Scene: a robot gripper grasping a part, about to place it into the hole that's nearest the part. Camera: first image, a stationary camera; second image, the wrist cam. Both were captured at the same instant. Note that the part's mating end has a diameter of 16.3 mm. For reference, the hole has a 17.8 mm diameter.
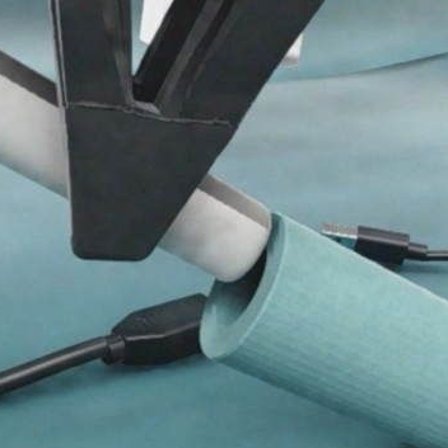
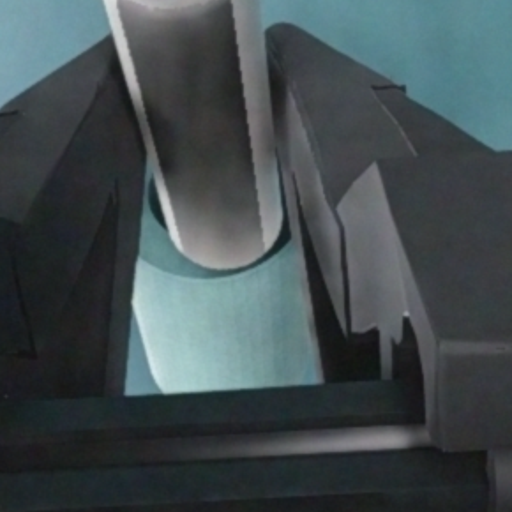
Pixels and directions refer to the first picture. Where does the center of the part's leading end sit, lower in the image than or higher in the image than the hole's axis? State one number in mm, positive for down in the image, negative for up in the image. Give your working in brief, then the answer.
Leading end at [249, 247], hole at [241, 283]
Gap along the axis ≈ 1.3 mm
Pushed straight in, it lands at [255, 249]
Its miss has a component of 36.4 px up in the image
Scale that way ≈ 5.4 px/mm
Offset = 36.4 / 5.4 = 6.7 mm
Answer: -6.7
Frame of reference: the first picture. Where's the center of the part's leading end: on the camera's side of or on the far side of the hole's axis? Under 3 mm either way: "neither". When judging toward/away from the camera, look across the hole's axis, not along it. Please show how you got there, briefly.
The first picture: leading end at [249, 247], hole at [241, 283]
The second picture: leading end at [225, 222], hole at [208, 190]
Let g be the gap along the axis, d the offset away from the first picture's camera, and s the offset downward in the first picture
s ≈ -6.7 mm
In the first picture it looks 1.5 mm out along the axis: 0.94 g + 0.35 d + 0.01 s = 1.5
In the second picture it looks 1.8 mm across the axis (right is positive): 0.99 d - 0.12 s = 1.8
Solving: g = 1.3 mm, d = 1.0 mm
Answer: neither
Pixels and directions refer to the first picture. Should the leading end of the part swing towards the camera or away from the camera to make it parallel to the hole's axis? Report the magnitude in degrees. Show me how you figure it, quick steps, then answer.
If it were straight, the part would be seen about 70° from end-on
It's seen about 69° from end-on
Its back end leans 70 - 69 = 1° towards the camera, so its leading end points away from the camera
Answer: 1° towards
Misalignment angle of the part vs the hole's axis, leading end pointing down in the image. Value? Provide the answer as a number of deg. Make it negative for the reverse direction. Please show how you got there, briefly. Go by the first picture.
Leading end at [249, 247]
30 mm back along its center line: [106, 166]
If it were straight, that would be at [101, 173]
The difference has a component of 8.0 px up in the image
At about 5.84 px/mm, that's 8.0 / 5.84 = 1.4 mm
Its back end leans asin(1.4 / 30) = 3° that way, so its leading end points down in the image
Answer: 3
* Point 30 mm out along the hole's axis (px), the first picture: [91, 212]
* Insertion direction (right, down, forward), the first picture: [0.80, 0.43, 0.41]
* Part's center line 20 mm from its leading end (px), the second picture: [213, 149]
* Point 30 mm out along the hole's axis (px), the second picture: [191, 61]
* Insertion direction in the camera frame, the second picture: [0.07, 0.51, 0.86]
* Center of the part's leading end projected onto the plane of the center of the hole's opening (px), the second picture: [226, 227]
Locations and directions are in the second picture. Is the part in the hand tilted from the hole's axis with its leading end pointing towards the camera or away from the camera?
Away
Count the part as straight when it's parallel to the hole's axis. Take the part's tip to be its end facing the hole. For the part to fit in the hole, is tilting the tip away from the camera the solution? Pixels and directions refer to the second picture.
No
